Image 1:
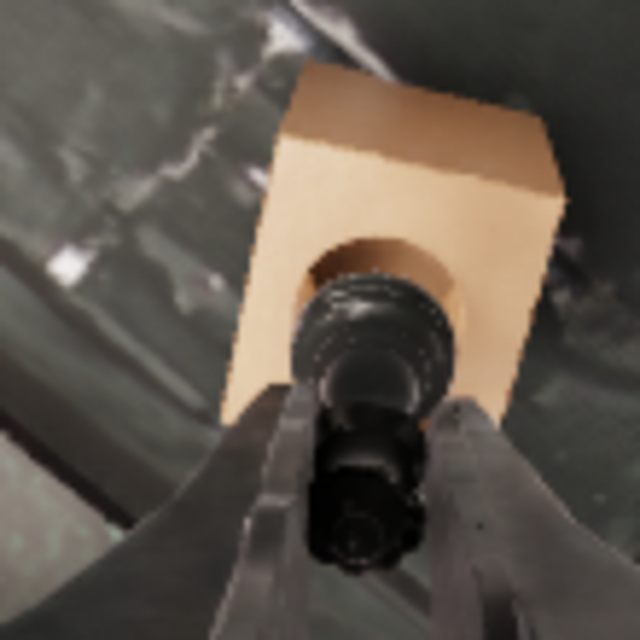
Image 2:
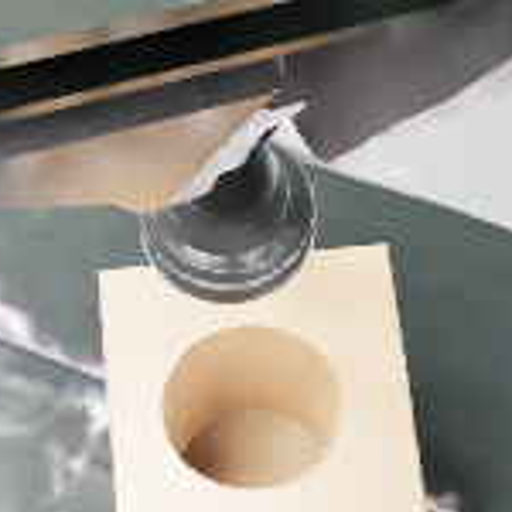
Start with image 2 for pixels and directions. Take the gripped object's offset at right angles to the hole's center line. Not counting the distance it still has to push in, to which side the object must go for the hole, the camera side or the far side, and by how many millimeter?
To the camera side, 7.7 mm.

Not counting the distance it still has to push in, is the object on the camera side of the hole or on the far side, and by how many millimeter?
On the far side, 7.7 mm.

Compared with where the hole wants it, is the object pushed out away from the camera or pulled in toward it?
Pushed out

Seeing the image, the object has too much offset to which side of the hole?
The left
